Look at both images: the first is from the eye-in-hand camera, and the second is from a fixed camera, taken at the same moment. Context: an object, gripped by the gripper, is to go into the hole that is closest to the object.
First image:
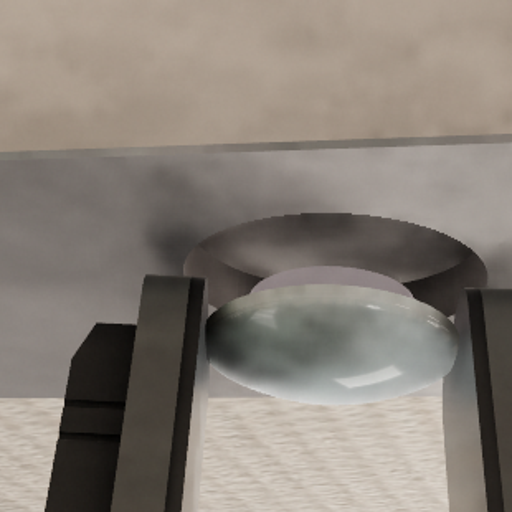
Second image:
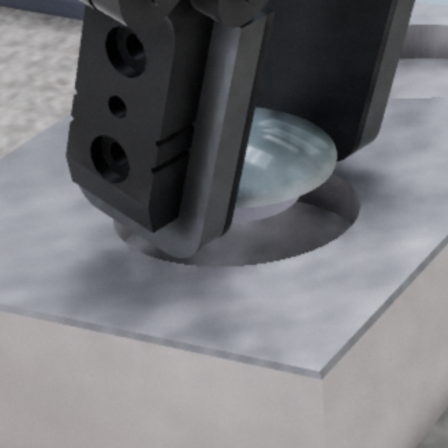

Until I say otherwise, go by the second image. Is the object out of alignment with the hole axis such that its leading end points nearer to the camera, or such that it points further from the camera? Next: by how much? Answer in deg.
Further, 1.9°
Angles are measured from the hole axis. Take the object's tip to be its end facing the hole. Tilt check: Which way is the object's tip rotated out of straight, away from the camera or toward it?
The tip is rotated 1.9° away from the camera.
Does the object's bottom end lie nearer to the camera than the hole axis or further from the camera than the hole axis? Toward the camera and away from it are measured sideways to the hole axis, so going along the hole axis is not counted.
Further
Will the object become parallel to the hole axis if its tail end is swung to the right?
No
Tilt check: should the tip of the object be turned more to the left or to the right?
right
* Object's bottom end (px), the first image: (331, 303)
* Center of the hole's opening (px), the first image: (334, 280)
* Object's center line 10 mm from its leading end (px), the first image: (328, 384)
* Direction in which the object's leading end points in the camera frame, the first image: [0.05, -0.91, 0.41]
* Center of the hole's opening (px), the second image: (237, 209)
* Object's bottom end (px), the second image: (232, 191)
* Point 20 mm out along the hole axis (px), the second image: (227, 78)
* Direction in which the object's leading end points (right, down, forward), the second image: [0.00, 0.88, 0.48]
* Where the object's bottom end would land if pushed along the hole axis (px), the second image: (233, 208)
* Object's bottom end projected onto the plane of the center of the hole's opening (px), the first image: (332, 282)
